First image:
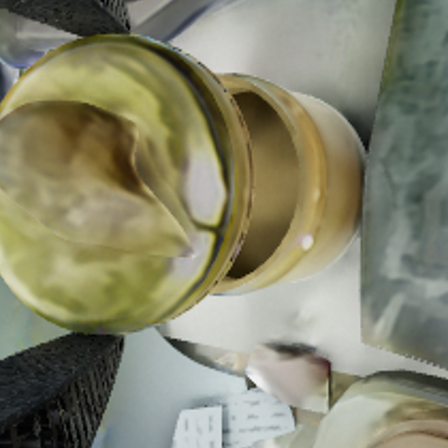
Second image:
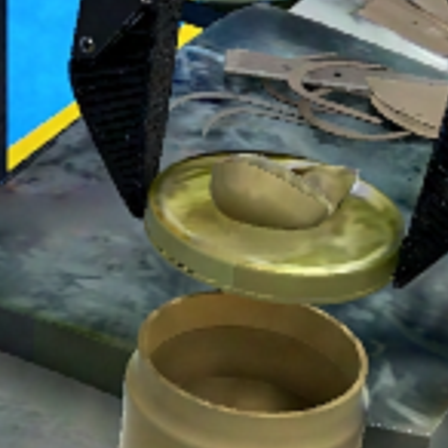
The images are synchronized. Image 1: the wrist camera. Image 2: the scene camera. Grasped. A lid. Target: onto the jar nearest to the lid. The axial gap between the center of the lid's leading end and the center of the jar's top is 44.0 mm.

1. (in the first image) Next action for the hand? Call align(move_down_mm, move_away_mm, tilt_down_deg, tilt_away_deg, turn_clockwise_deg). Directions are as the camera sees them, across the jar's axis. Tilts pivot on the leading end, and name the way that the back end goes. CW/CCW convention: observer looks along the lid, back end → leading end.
align(-0.9, 0.0, -1, 1, 0)
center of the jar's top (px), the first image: (202, 181)
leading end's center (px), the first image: (122, 182)
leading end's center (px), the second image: (273, 236)
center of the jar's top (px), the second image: (253, 348)
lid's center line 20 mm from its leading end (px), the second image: (283, 180)
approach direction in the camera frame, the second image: [-0.12, 0.79, 0.60]
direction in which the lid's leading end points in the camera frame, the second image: [-0.14, 0.80, 0.59]
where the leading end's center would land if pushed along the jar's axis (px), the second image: (255, 349)
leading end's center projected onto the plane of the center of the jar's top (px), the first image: (202, 184)
